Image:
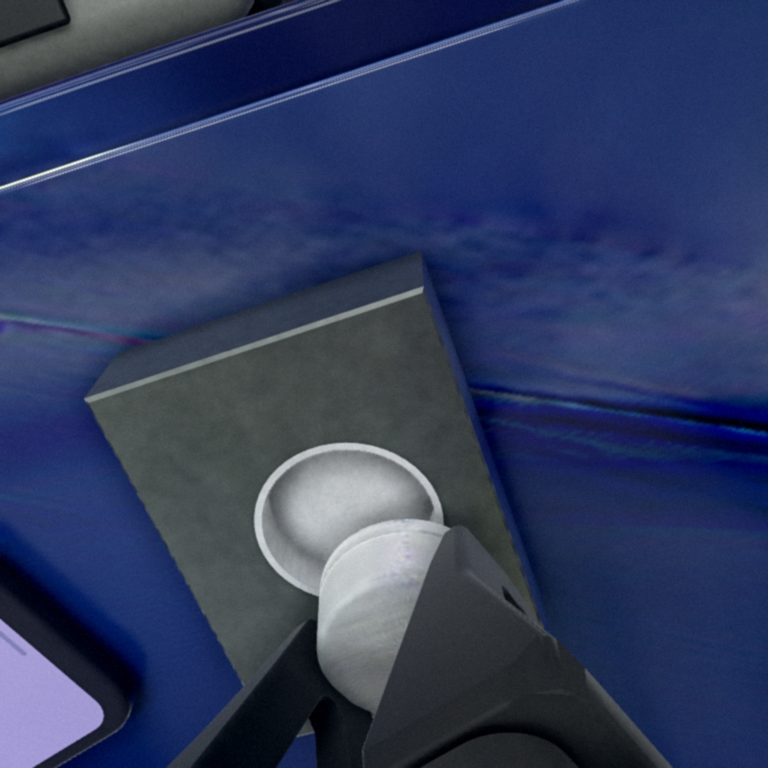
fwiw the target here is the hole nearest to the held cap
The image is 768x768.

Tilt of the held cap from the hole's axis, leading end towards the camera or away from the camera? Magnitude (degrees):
0°
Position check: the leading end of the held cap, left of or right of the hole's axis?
Right
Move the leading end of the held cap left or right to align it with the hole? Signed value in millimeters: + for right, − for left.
-10.7
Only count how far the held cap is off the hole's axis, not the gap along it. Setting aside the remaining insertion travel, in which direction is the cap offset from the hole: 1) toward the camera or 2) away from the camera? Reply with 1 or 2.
2
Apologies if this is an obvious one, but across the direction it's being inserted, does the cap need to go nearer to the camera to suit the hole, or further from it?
nearer
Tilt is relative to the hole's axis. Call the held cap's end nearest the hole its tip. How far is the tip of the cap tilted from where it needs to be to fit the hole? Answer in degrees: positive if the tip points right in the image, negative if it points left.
-2°
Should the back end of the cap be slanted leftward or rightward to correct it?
It should be slanted leftward.
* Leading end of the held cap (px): [405, 590]
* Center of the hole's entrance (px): [348, 525]
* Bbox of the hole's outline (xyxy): [261, 450, 435, 595]
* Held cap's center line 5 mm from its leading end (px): [406, 608]
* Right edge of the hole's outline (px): [436, 529]
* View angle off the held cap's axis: 39°
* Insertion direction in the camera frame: [0.02, -0.43, 0.90]
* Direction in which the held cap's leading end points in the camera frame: [-0.01, -0.43, 0.90]
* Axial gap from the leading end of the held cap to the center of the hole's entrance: 4.9 mm
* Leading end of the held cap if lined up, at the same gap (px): [347, 541]
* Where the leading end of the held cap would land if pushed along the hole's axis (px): [405, 573]
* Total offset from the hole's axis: 14.8 mm
